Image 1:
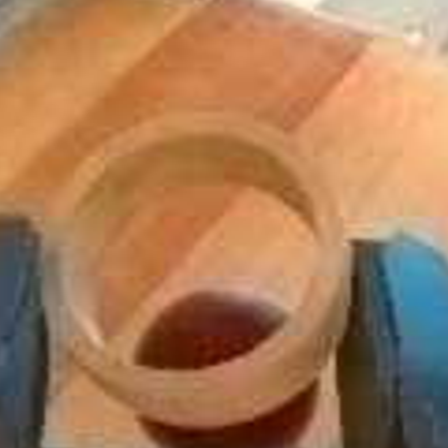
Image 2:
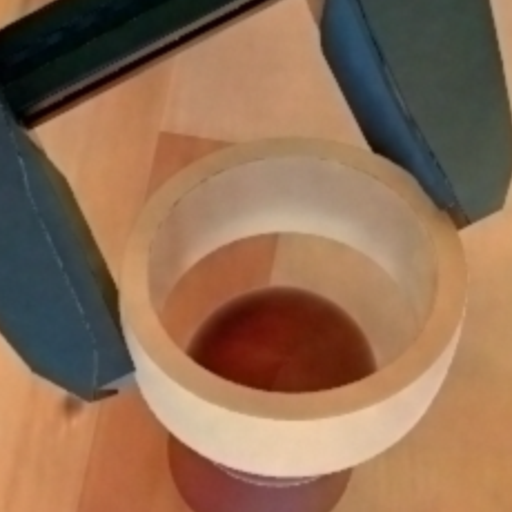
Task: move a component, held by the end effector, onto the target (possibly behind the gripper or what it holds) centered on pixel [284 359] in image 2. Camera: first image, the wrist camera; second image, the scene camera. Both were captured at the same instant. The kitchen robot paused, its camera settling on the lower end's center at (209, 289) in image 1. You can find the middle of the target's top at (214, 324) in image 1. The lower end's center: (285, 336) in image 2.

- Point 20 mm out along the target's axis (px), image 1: (198, 239)
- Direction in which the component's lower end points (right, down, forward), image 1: [0.18, 0.58, 0.79]
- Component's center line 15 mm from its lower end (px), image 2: (290, 268)
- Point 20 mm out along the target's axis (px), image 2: (295, 316)
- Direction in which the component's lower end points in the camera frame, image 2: [0.09, 0.46, 0.88]
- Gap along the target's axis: 9.8 mm
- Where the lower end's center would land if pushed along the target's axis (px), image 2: (280, 355)
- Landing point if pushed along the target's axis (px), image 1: (216, 328)
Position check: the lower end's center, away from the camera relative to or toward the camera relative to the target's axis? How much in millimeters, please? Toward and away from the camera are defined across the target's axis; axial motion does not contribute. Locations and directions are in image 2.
Away, 0.4 mm
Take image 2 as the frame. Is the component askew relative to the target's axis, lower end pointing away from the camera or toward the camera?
Toward
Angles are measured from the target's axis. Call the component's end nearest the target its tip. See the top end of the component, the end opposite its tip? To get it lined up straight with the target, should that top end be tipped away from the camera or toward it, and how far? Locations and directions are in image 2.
Toward the camera, 15 degrees.
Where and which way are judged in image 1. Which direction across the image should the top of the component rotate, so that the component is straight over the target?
Right
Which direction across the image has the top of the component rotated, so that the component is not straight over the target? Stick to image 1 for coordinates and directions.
Left
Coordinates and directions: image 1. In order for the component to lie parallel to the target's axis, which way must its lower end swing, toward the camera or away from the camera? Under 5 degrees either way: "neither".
Toward
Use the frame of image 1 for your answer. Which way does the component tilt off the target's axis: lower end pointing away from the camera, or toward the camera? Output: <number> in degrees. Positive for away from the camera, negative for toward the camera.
14
